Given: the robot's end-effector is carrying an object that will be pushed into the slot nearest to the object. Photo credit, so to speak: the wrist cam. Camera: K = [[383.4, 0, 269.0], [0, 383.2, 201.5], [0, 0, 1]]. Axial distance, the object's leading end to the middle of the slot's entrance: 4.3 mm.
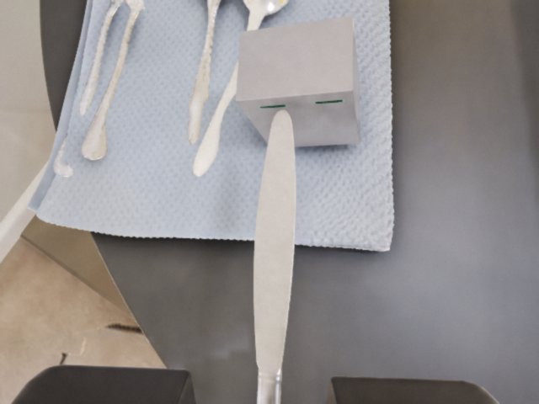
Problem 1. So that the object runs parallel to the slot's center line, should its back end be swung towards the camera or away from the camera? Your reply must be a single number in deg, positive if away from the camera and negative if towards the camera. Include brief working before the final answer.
If it were straight, the object would be seen about 64° from end-on
It's seen about 62° from end-on
Its back end leans 64 - 62 = 2° towards the camera, so its leading end points away from the camera
Final answer: 2
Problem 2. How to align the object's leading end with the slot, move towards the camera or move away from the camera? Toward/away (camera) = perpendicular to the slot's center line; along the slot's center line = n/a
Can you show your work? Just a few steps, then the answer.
Leading end at x=282, y=110, slot at x=272, y=106
Gap along the axis ≈ 4.3 mm
Pushed straight in, it lands at x=282, y=101
Its miss has a component of 5.4 px towards the camera
Scale that way ≈ 0.98 px/mm
Offset = 5.4 / 0.98 = 5.5 mm
Final answer: Away
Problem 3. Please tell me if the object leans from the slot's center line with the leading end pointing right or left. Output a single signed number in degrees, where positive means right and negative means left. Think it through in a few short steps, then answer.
Leading end at x=282, y=110
50 mm back along its center line: x=277, y=213
If it were straight, that would be at x=277, y=213
The difference has a component of 0.3 px right
At about 2.26 px/mm, that's 0.3 / 2.26 = 0.1 mm
Its back end leans asin(0.1 / 50) = 0° that way
Final answer: 0
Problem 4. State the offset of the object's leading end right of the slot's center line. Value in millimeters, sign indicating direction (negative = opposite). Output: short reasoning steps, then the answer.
Leading end at x=282, y=110, slot at x=272, y=106
Gap along the axis ≈ 4.3 mm
Pushed straight in, it lands at x=282, y=101
Its miss has a component of 9.6 px right
Scale that way ≈ 2.08 px/mm
Offset = 9.6 / 2.08 = 4.6 mm
Final answer: 4.6
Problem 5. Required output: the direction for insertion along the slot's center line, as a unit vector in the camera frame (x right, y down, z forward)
[0.05, -0.97, 0.22]
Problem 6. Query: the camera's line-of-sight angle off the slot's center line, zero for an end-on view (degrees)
63
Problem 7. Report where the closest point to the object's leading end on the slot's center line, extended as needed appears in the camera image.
x=272, y=114
